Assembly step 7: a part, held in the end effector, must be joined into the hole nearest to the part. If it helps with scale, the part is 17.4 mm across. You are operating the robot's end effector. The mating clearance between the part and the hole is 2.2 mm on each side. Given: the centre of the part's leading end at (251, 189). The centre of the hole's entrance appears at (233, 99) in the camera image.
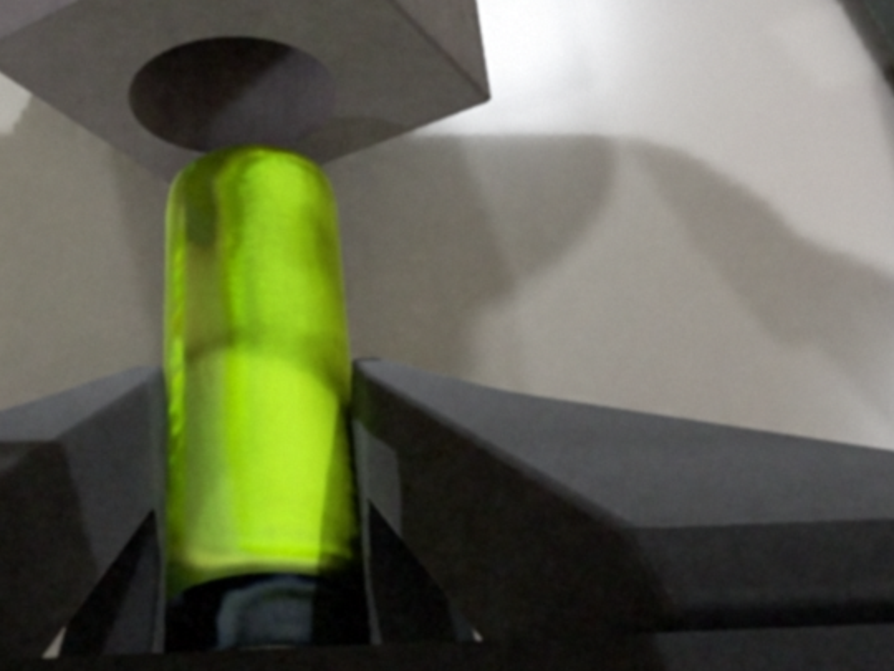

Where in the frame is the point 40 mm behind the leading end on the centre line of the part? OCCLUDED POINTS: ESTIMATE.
(264, 574)
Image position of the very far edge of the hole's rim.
(234, 155)
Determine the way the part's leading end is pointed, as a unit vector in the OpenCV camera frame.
[-0.03, -0.77, 0.63]
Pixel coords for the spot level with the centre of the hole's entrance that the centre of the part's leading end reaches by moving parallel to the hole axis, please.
(249, 124)
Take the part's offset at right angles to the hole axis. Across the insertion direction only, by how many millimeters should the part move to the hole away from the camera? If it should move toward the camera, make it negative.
-5 mm
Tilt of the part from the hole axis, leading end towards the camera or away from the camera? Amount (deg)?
away, 6 degrees
